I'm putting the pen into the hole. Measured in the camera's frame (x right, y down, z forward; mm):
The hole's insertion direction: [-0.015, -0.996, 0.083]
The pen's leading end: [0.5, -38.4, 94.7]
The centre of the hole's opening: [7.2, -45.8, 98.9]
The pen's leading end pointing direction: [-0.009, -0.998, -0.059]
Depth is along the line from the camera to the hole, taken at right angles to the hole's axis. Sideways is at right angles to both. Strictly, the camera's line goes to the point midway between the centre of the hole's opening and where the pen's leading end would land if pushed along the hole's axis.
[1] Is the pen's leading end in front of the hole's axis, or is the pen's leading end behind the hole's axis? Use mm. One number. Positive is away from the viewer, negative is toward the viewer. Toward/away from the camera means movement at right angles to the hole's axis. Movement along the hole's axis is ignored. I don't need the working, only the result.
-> -4
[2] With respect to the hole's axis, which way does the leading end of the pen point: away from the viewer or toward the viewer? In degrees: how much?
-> Toward, 8 degrees
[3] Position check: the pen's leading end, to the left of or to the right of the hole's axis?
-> Left
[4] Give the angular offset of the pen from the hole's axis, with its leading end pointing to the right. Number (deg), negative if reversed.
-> 1
